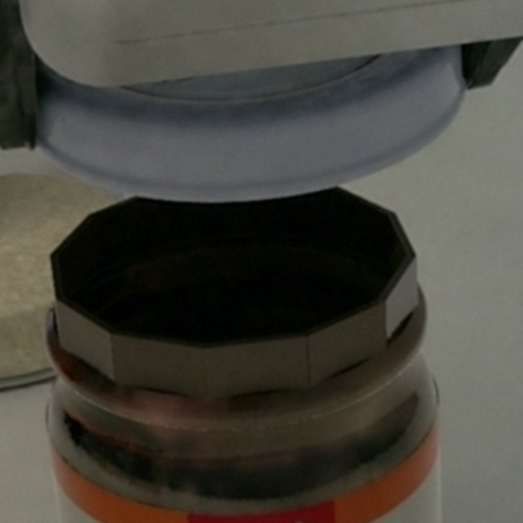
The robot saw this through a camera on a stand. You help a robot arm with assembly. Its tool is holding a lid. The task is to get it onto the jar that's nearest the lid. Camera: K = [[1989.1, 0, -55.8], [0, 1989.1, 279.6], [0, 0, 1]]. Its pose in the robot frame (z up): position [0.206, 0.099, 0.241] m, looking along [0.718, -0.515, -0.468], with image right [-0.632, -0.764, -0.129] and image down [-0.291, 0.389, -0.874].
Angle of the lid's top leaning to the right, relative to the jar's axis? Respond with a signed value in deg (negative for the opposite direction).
-0.5
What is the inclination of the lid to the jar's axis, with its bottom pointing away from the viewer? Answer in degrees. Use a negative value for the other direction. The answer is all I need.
1.5
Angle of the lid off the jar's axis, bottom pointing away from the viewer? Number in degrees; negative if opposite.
1.5
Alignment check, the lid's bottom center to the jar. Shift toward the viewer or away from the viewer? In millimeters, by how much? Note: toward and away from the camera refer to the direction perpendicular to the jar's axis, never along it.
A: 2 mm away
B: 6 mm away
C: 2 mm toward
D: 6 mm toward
A
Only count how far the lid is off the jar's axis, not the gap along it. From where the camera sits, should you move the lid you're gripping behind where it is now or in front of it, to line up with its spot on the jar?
Behind
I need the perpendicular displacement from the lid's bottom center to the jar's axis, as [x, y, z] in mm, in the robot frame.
[4.1, 1.1, 0.0]
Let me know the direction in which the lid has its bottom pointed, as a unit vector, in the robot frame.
[0.01, -0.02, -1.00]
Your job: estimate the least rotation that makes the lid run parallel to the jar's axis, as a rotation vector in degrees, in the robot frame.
[1, 1, 0]
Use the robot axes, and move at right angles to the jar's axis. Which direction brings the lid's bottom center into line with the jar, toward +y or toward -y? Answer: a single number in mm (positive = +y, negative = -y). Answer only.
1
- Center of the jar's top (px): (228, 254)
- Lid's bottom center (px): (243, 100)
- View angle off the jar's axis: 61.9 degrees
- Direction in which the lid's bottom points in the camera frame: [0.14, 0.86, 0.49]
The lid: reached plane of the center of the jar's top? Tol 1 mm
No
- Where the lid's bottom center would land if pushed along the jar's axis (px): (253, 259)
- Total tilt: 1.6 degrees
